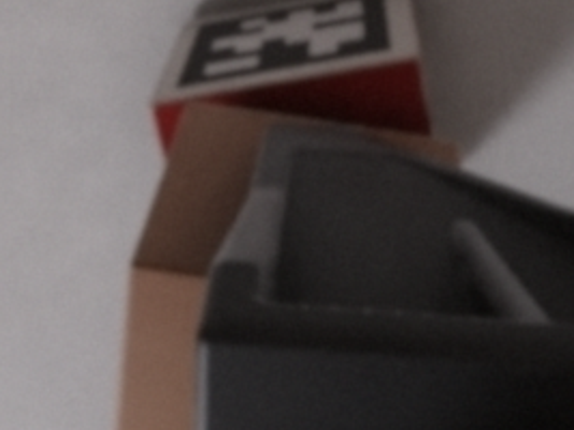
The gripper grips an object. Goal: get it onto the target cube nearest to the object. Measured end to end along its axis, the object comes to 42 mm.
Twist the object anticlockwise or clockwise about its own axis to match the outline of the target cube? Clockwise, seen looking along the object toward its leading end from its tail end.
anticlockwise
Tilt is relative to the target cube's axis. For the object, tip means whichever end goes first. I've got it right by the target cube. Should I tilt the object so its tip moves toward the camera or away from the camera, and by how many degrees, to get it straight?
Tip away from the camera, 4°
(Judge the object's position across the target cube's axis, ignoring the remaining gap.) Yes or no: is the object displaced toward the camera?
No
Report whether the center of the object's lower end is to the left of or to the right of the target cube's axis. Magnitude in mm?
0 mm
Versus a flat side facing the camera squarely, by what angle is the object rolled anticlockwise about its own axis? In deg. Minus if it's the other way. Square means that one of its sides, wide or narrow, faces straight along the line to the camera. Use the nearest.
-3
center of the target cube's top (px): (309, 205)
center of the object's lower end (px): (306, 235)
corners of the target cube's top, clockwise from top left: (144, 103), (422, 53), (467, 302), (207, 342)
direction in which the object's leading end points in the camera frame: [0.08, -0.39, 0.92]
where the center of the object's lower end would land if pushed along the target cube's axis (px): (306, 227)
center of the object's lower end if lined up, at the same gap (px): (309, 212)
